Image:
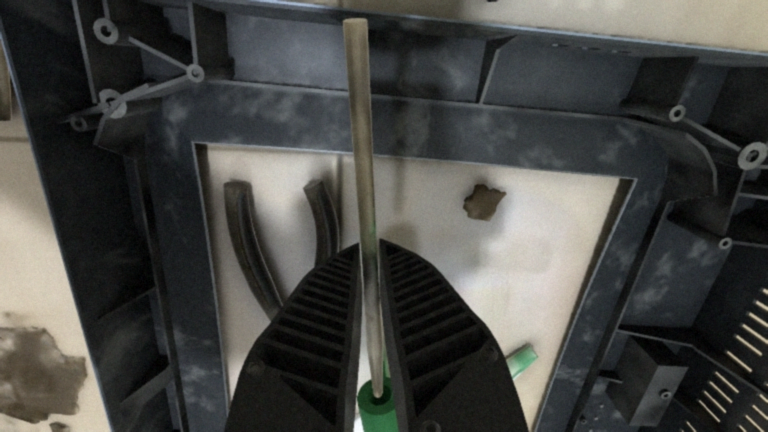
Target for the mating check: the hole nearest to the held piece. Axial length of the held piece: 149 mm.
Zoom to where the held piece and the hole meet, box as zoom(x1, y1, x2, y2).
zoom(330, 302, 460, 432)
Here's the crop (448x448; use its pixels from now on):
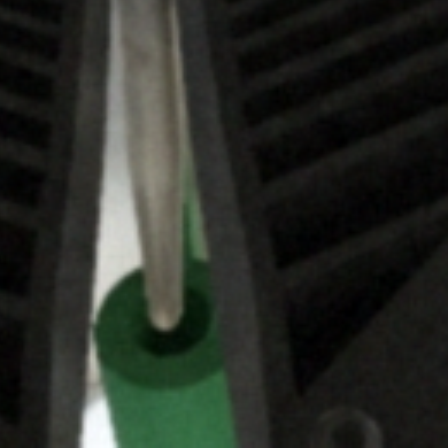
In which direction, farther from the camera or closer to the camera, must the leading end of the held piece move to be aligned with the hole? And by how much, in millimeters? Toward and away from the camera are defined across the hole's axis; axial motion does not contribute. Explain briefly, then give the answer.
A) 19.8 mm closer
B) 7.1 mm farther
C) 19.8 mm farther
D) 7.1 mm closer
Leading end at (165, 314), hole at (171, 319)
Gap along the axis ≈ 9.2 mm
Pushed straight in, it lands at (174, 364)
Its miss has a component of 44.1 px closer to the camera
Scale that way ≈ 6.25 px/mm
Offset = 44.1 / 6.25 = 7.1 mm
=> B
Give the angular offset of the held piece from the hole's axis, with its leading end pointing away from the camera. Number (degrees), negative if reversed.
15
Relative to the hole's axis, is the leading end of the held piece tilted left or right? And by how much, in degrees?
left, 3°
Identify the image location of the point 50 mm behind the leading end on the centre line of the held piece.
(150, 76)
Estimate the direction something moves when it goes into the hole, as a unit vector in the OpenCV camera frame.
[0.12, 0.91, 0.39]
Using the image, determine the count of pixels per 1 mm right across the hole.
7.3
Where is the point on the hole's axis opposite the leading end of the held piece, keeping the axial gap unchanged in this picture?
(162, 270)
